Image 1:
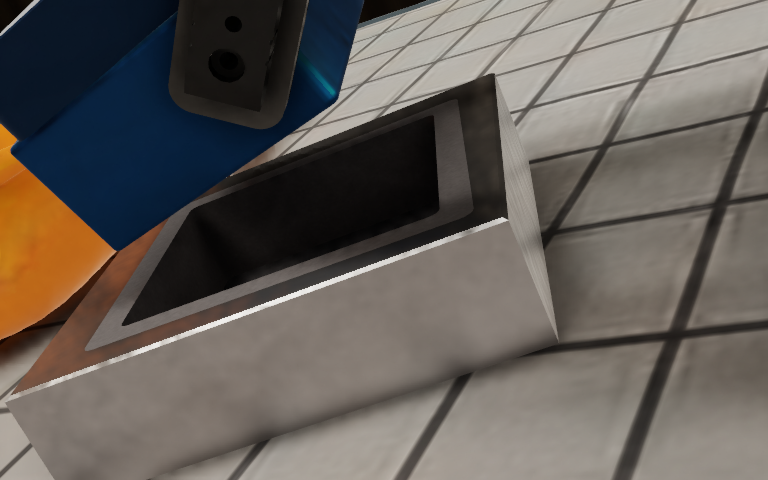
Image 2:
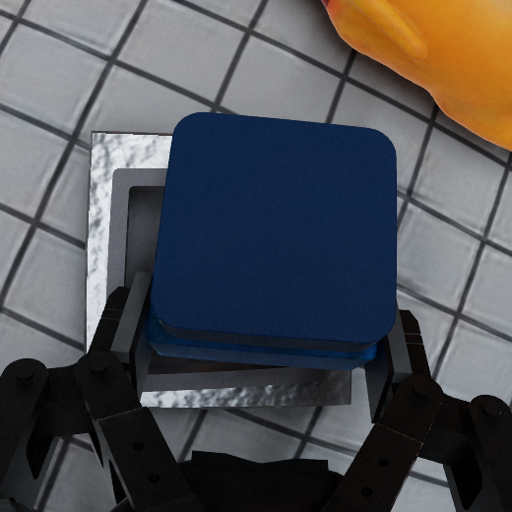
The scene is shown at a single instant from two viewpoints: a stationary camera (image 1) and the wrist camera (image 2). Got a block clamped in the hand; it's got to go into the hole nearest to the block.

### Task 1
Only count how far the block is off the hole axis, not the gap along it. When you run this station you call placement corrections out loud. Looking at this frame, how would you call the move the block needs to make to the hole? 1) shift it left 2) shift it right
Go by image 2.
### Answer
1
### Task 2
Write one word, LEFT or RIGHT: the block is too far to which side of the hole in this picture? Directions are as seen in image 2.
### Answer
RIGHT
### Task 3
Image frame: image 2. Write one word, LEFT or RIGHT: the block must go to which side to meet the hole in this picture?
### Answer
LEFT
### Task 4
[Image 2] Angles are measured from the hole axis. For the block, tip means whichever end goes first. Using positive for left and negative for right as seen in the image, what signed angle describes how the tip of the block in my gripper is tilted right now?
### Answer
-7°
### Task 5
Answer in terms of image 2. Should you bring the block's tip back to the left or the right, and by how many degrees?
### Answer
The left, 7°
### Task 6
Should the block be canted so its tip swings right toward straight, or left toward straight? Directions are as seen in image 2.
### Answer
Left
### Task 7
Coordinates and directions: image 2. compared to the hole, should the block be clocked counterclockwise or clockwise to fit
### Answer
counterclockwise
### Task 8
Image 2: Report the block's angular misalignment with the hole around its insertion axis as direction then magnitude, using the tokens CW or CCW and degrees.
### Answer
CW 8
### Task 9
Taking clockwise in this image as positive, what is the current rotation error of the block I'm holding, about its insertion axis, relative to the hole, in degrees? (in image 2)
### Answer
+8°
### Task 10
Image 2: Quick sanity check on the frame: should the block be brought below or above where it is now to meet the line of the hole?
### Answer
Below
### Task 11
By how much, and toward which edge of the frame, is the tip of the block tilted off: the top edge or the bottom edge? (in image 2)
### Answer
15° toward the bottom edge
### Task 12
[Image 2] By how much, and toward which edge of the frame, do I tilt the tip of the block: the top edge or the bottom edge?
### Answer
15° toward the top edge
